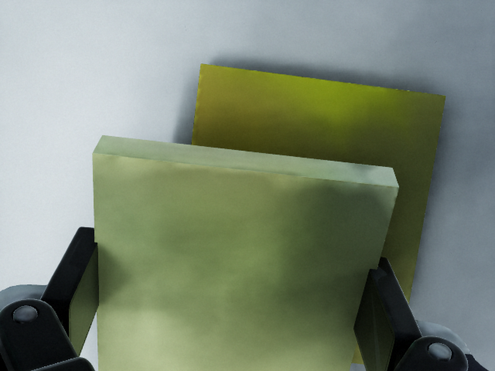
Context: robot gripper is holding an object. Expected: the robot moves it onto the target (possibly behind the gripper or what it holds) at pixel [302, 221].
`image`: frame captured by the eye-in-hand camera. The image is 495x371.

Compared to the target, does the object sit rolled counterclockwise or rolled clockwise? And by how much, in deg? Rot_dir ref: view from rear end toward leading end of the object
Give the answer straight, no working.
0°
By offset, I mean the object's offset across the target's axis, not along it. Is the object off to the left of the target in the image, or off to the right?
It's off to the left.
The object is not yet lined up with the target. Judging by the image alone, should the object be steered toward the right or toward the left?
Toward the right
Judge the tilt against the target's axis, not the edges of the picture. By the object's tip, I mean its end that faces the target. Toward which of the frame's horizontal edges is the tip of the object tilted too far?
Toward the top edge
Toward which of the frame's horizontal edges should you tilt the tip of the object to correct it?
Toward the bottom edge
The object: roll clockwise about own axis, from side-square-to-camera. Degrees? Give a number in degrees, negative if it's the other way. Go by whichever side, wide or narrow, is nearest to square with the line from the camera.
+4
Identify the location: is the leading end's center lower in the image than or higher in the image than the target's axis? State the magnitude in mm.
lower, 9.9 mm
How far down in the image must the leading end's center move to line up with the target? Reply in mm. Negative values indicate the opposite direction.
-9.9
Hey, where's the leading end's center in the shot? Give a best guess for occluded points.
(235,266)
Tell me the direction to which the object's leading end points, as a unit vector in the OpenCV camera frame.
[0.01, -0.50, 0.87]
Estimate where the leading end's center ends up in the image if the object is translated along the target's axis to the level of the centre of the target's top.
(236,251)
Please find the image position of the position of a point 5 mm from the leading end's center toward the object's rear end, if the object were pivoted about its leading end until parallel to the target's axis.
(234,271)
